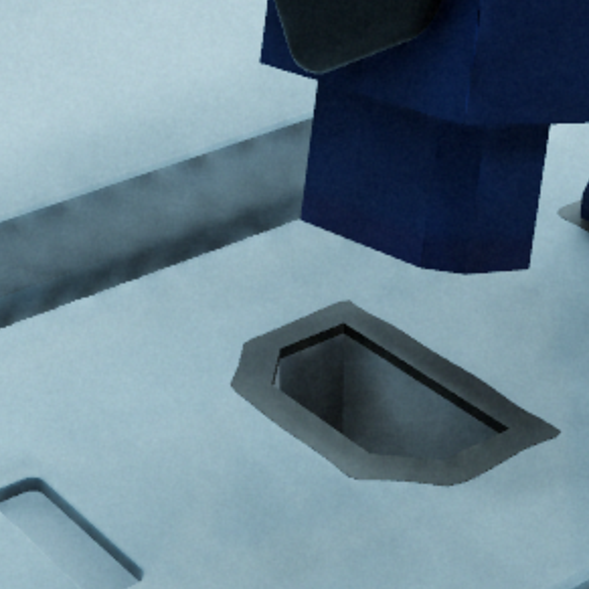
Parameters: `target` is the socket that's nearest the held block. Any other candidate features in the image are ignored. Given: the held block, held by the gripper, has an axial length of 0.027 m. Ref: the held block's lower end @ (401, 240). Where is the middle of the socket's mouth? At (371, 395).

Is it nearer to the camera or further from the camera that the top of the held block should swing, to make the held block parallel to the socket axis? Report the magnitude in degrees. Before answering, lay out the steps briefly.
If it were straight, the held block would be seen about 62° from end-on
It's seen about 77° from end-on
Its top leans 77 - 62 = 15° further from the camera, so its lower end points nearer to the camera
So: 15° nearer
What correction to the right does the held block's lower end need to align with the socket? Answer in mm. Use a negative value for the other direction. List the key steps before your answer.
Lower end at (401, 240), socket at (371, 395)
Gap along the axis ≈ 14.6 mm
Pushed straight in, it lands at (397, 419)
Its miss has a component of 26.1 px to the right
Scale that way ≈ 13.87 px/mm
Offset = 26.1 / 13.87 = 1.9 mm
So: -1.9
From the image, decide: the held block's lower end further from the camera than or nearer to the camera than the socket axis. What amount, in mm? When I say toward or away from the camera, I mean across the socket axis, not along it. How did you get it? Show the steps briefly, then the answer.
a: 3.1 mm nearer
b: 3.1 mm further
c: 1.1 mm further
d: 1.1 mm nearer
Lower end at (401, 240), socket at (371, 395)
Gap along the axis ≈ 14.6 mm
Pushed straight in, it lands at (397, 419)
Its miss has a component of 23.6 px nearer to the camera
Scale that way ≈ 7.61 px/mm
Offset = 23.6 / 7.61 = 3.1 mm
So: a
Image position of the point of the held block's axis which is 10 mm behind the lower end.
(421, 98)
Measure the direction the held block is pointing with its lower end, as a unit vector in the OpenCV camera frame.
[-0.11, 0.98, 0.19]
